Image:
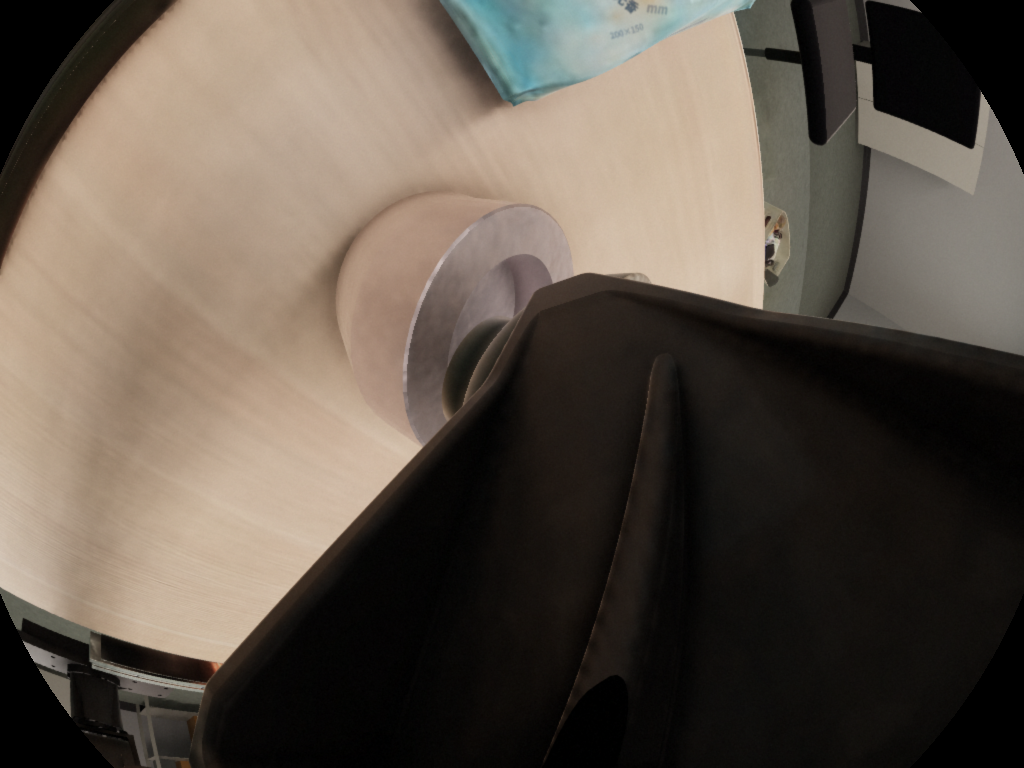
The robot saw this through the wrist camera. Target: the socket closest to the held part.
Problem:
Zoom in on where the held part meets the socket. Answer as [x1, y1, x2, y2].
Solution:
[100, 110, 610, 620]
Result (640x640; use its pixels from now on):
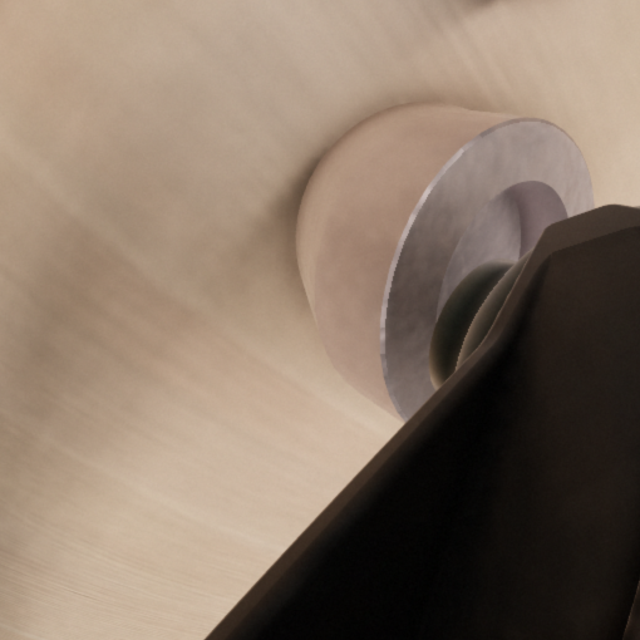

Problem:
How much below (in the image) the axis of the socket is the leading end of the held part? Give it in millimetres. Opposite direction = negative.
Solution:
13.0

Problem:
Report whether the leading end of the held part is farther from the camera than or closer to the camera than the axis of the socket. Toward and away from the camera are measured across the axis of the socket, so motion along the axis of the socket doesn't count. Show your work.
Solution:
Leading end at (484, 332), socket at (514, 289)
Gap along the axis ≈ 17.0 mm
Pushed straight in, it lands at (430, 307)
Its miss has a component of 69.9 px closer to the camera
Scale that way ≈ 2.14 px/mm
Offset = 69.9 / 2.14 = 32.7 mm
=> closer
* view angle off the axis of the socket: 59°
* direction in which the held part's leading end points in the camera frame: [-0.79, -0.37, 0.48]
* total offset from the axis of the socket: 35.2 mm
